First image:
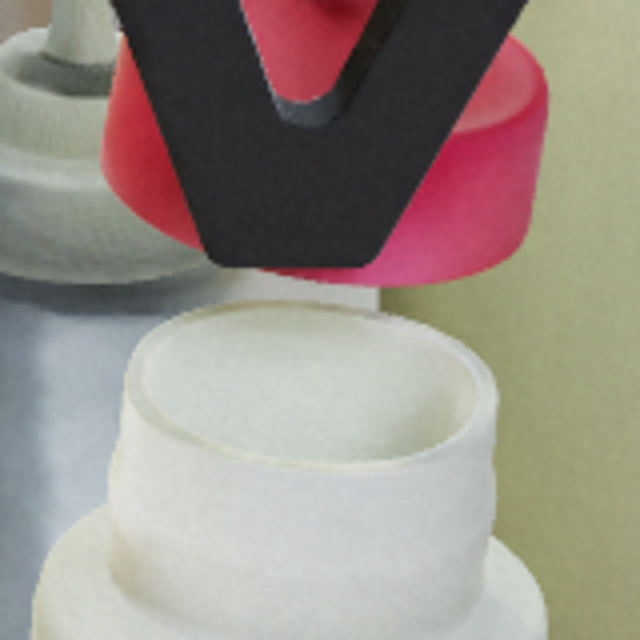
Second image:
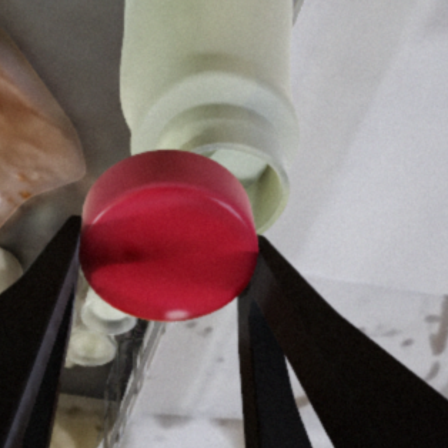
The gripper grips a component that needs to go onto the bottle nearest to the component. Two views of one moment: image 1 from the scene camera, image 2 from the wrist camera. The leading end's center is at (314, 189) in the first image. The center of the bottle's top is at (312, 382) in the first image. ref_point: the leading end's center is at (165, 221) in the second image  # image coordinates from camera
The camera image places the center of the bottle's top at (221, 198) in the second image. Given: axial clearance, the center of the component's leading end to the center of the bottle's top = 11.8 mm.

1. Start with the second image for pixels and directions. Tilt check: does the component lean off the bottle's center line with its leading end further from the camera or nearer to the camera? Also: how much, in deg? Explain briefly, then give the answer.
If it were straight, the component would be seen about 42° from end-on
It's seen about 37° from end-on
Its tail end leans 42 - 37 = 5° nearer to the camera, so its leading end points further from the camera
Answer: Further, 5°

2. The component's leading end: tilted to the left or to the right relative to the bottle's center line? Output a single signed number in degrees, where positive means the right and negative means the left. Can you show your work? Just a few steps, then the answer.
Leading end at (165, 221)
10 mm back along its center line: (167, 249)
If it were straight, that would be at (166, 252)
The difference has a component of 0.7 px to the right
At about 4.67 px/mm, that's 0.7 / 4.67 = 0.1 mm
Its tail end leans asin(0.1 / 10) = 1° that way, so its leading end points to the left
Answer: -1

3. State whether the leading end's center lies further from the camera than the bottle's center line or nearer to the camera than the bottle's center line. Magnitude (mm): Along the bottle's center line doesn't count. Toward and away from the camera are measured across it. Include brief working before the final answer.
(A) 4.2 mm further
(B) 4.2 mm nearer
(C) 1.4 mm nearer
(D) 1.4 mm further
The second image: leading end at (165, 221), bottle at (221, 198)
The first image: leading end at (314, 189), bottle at (312, 382)
Let g be the gap along the axis, d the offset away from the second image's camera, and s the offset to the right in the second image
s ≈ -13.3 mm
In the second image it looks 3.6 mm out along the axis: 0.64 g + 0.77 d + 0.06 s = 3.6
In the first image it looks 16.9 mm out along the axis: 0.89 g - 0.18 d - 0.42 s = 16.9
Solving: g = 11.9 mm, d = -4.2 mm
Answer: B

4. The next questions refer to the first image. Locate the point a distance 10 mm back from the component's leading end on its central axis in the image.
(332, 86)

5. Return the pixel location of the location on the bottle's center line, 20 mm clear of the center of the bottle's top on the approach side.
(330, 174)

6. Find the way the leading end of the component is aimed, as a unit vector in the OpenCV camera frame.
[-0.17, 0.90, 0.40]

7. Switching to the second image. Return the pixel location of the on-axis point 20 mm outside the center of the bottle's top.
(229, 256)

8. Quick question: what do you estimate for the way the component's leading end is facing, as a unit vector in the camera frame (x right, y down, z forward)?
[0.06, -0.55, 0.83]

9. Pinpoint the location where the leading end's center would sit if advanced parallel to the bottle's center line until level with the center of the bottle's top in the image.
(165, 189)

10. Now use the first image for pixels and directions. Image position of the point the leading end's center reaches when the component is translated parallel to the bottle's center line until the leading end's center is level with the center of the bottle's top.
(303, 309)

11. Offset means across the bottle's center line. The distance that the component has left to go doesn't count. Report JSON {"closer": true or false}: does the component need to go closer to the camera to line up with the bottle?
{"closer": true}

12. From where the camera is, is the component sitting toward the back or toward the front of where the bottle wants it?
back

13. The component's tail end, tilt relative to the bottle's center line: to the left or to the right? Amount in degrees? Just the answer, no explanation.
Right, 5°
